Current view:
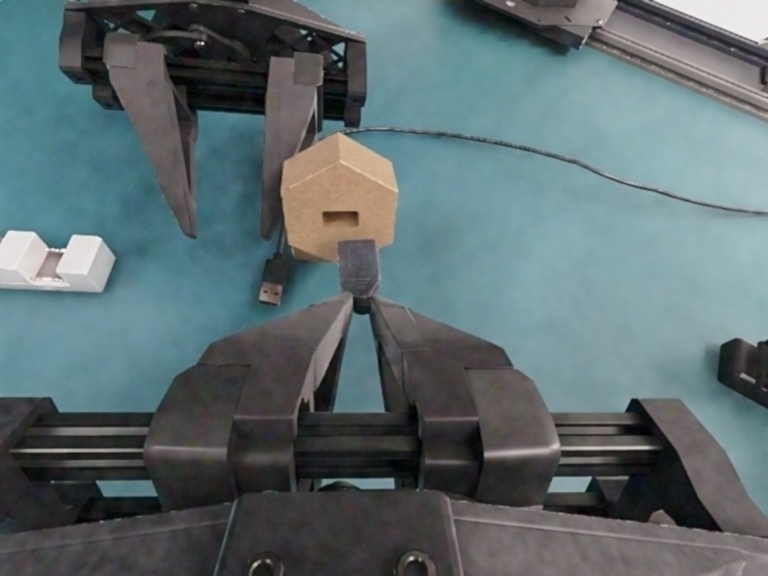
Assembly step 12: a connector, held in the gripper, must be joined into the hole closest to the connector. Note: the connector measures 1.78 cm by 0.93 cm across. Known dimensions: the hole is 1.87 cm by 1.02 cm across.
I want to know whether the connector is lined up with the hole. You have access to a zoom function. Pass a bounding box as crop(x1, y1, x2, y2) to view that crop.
crop(270, 160, 440, 330)
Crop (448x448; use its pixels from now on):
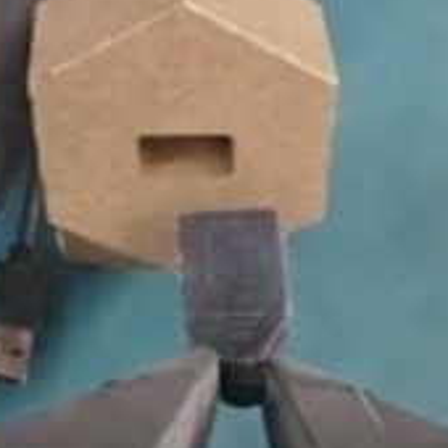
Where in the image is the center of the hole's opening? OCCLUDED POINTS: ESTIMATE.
[186, 156]
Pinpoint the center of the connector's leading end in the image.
[228, 225]
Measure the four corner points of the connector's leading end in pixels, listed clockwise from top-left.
[176, 209], [279, 205], [277, 240], [178, 244]
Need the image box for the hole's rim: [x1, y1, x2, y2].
[136, 133, 236, 178]
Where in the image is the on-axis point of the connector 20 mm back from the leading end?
[236, 320]
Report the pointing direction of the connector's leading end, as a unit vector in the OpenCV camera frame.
[-0.10, -0.82, 0.56]
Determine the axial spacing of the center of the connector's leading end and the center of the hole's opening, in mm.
25 mm
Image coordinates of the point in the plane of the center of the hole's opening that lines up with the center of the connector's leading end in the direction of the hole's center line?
[220, 140]
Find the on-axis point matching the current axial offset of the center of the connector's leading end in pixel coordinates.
[191, 241]
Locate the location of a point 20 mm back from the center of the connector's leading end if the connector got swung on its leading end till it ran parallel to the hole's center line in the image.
[236, 306]
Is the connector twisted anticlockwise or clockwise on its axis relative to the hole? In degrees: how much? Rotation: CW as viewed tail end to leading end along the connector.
Anticlockwise, 1 deg
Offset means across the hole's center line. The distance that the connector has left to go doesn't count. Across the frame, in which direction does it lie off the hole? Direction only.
right
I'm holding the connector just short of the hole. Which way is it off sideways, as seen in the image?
Right.
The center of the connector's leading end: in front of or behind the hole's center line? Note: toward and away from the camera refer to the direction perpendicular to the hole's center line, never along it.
In front
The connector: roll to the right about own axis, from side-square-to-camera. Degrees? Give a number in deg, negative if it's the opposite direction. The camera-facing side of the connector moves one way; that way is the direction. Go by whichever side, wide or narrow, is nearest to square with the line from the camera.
3
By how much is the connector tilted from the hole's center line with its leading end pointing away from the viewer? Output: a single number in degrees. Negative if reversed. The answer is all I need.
-9
